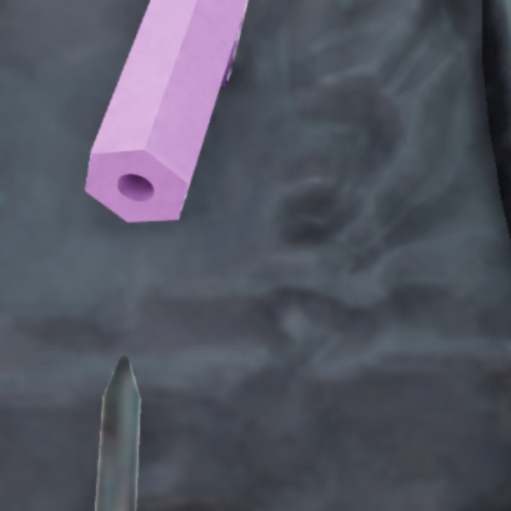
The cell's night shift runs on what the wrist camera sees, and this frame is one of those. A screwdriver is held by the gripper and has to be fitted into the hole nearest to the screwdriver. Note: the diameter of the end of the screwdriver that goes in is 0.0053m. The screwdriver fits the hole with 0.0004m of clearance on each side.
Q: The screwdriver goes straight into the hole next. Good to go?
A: No. Swing the screwdriver's rear end 11° left and 9° farther from the camera, pivoting on its leading end. Shift the screwdriver 0.0066 m left and 0.0024 m closer to the camera. Then push it straight in.
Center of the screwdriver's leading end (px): (123, 359)
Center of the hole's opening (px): (135, 187)
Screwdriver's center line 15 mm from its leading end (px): (119, 447)
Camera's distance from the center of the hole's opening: 14.8 cm
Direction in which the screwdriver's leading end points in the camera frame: [0.04, -0.80, 0.61]
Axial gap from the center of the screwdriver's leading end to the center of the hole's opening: 0.0289 m
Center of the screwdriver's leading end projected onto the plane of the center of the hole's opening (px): (171, 210)
